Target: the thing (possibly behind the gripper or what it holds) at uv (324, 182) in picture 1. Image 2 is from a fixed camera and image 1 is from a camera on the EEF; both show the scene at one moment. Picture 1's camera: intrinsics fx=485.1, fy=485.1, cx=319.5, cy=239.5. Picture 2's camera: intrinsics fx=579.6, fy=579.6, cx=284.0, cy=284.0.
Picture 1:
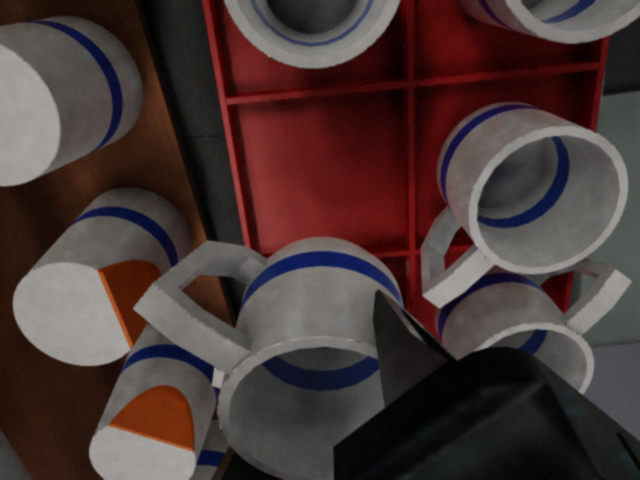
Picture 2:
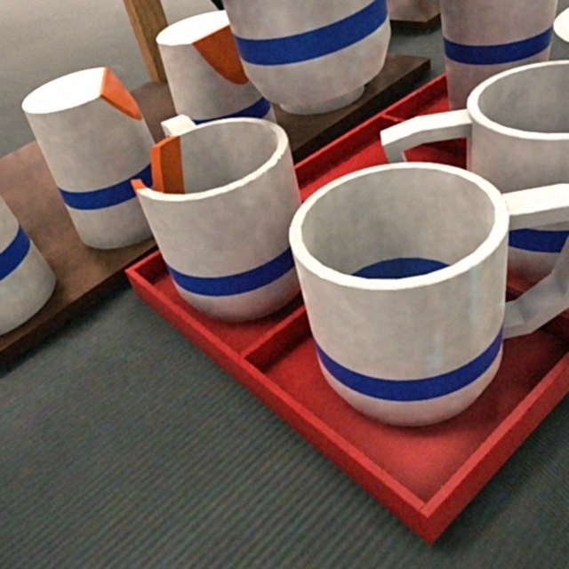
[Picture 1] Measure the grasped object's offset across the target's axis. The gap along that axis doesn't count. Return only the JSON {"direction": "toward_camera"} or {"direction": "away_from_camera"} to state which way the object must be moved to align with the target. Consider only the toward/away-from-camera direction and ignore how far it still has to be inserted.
{"direction": "toward_camera"}
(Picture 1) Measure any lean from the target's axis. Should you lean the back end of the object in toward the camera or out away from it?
toward
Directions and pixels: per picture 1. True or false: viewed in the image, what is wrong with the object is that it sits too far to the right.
False
